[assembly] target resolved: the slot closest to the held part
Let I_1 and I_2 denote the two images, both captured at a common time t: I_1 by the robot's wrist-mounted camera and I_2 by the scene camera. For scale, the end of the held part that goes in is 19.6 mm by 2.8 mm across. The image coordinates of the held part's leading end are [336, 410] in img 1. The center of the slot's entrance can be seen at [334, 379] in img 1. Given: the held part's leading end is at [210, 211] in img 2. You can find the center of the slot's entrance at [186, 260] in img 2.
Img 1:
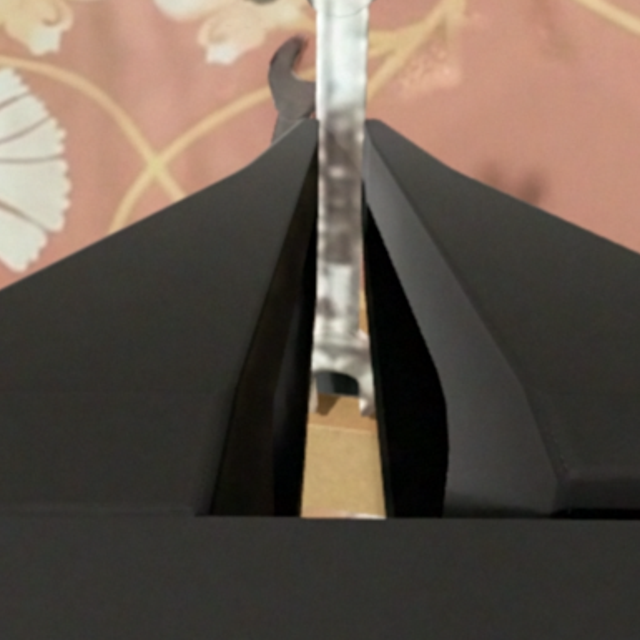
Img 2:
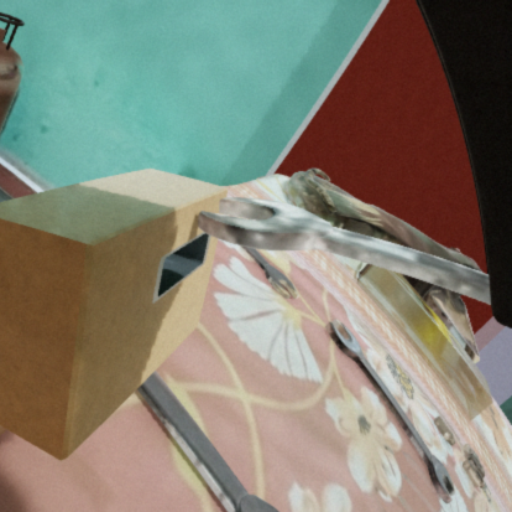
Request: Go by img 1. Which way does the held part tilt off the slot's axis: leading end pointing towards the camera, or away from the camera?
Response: away

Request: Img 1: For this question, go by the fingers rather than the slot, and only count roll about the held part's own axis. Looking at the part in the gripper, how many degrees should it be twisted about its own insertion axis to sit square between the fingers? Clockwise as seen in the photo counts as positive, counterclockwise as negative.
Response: -6°

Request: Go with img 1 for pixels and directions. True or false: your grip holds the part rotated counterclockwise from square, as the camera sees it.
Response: False

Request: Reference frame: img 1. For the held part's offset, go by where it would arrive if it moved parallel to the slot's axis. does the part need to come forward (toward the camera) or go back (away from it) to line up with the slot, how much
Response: back, 12 mm

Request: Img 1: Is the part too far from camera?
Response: No

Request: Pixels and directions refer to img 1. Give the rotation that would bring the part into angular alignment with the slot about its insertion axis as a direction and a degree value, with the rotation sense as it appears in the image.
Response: clockwise 7 deg

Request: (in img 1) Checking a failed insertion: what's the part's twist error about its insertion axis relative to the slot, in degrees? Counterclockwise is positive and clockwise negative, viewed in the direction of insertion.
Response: 7°

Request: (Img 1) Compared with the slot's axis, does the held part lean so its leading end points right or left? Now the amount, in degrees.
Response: left, 5°

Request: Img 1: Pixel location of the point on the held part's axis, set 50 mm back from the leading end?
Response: [342, 189]

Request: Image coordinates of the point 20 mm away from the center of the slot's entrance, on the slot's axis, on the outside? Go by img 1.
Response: [327, 295]

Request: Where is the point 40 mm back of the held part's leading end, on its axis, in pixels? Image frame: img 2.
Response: [442, 272]

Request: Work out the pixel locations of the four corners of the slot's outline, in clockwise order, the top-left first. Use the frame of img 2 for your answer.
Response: [164, 258], [209, 230], [202, 262], [157, 298]

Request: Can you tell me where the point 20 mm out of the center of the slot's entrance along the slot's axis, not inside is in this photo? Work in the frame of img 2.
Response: [286, 297]

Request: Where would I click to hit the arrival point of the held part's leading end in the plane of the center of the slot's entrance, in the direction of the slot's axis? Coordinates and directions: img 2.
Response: [191, 205]

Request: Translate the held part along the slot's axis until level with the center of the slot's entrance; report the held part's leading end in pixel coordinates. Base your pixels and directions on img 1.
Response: [337, 425]

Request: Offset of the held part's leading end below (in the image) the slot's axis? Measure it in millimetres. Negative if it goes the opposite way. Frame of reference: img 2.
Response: -10
